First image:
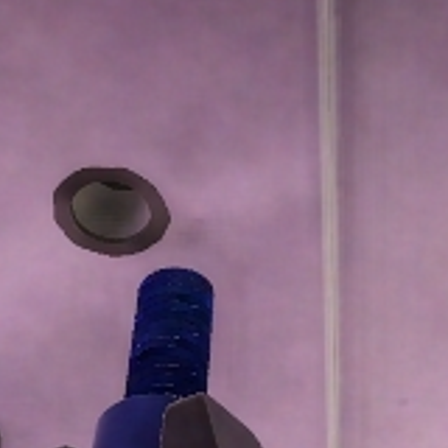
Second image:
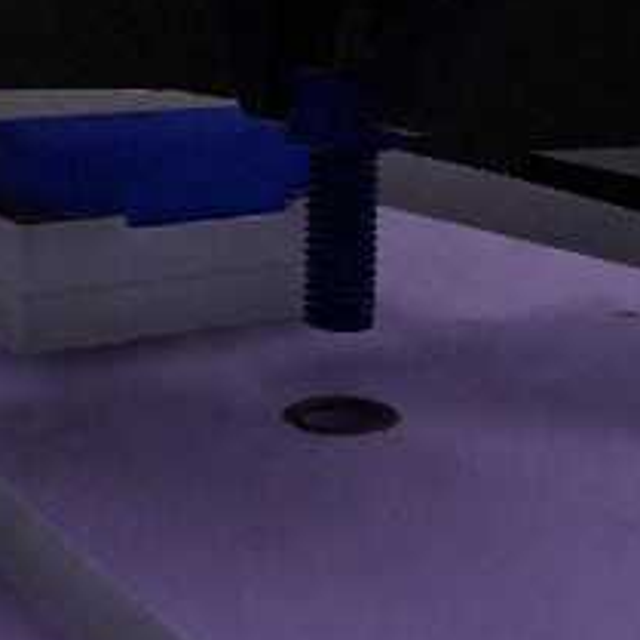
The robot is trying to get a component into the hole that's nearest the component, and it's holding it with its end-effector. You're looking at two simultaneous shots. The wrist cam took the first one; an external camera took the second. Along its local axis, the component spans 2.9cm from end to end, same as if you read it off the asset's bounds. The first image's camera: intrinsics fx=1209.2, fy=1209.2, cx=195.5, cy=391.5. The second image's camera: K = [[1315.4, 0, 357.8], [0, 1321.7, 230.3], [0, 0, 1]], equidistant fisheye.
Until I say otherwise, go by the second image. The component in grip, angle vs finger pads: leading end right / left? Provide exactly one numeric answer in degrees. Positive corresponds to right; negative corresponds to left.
-1
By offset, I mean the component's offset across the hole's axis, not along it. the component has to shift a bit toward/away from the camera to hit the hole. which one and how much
toward, 9 mm
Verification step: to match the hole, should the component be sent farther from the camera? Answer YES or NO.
NO
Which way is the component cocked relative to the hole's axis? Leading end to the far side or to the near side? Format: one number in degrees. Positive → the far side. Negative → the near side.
-1
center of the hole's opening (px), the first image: (110,213)
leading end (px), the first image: (176,291)
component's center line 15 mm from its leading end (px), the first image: (164,395)
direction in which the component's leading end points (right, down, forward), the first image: [0.07, -0.75, 0.66]
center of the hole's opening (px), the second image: (341,414)
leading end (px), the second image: (338,325)
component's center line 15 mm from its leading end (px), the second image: (344,193)
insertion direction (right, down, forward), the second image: [-0.02, 0.98, 0.19]
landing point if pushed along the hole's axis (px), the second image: (337,389)
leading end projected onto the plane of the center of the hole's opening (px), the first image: (182,245)
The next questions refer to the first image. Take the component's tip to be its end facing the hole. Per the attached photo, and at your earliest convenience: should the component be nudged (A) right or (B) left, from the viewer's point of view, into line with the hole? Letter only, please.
B
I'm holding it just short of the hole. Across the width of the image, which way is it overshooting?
To the right.
